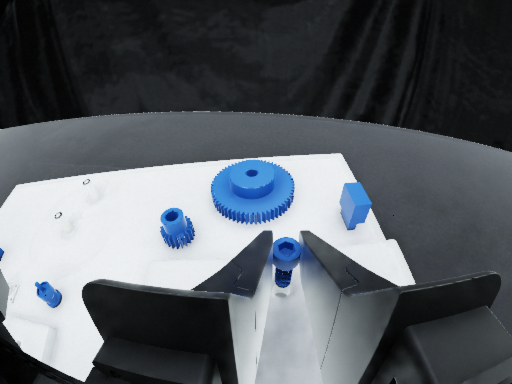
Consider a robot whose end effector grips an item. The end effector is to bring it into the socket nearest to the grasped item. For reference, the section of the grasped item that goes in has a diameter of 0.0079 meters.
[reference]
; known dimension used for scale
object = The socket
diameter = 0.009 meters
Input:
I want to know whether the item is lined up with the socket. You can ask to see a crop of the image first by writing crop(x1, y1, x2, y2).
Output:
crop(230, 240, 330, 340)
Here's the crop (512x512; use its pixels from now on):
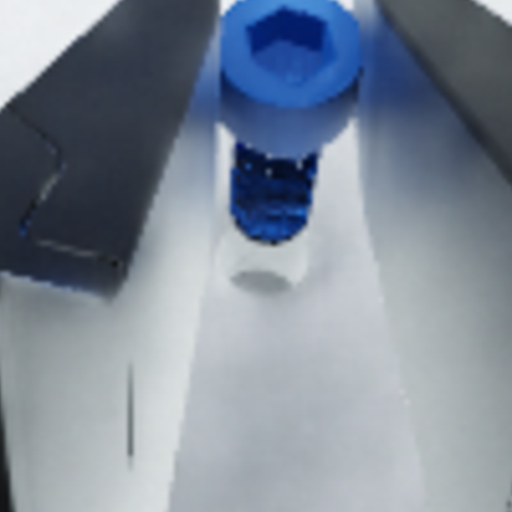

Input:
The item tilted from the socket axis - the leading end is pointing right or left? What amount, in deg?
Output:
0°

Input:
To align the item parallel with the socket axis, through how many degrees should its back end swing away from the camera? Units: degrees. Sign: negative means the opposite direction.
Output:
-1

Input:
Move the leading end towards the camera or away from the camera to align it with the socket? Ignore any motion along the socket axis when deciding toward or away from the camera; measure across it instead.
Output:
towards
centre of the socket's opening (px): (264, 253)
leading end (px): (269, 209)
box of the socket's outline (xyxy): [219, 213, 309, 294]
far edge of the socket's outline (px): (268, 213)
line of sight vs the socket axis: 26°
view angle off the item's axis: 29°
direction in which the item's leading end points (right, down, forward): [0.02, 0.75, 0.66]
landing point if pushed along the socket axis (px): (266, 234)
